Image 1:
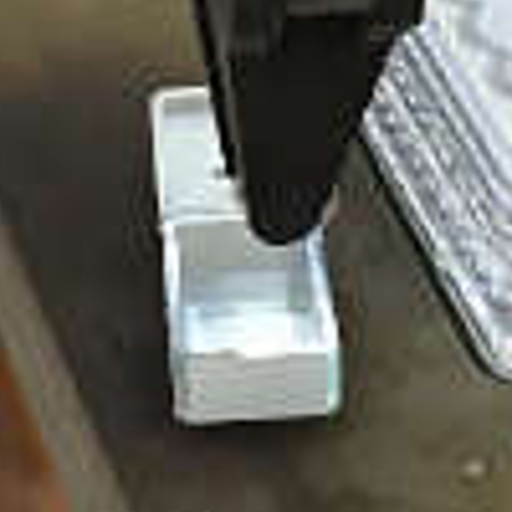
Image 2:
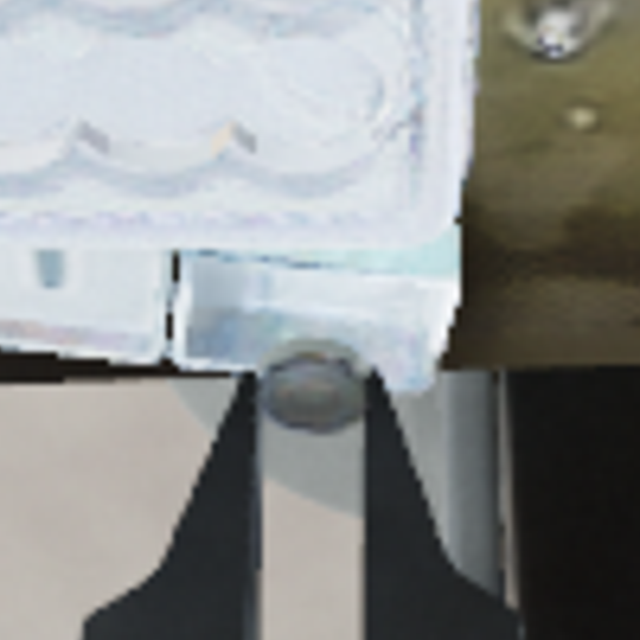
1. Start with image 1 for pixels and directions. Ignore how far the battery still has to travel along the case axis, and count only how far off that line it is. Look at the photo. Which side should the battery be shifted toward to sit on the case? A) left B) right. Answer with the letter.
A

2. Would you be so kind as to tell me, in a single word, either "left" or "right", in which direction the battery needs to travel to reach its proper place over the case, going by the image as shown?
left
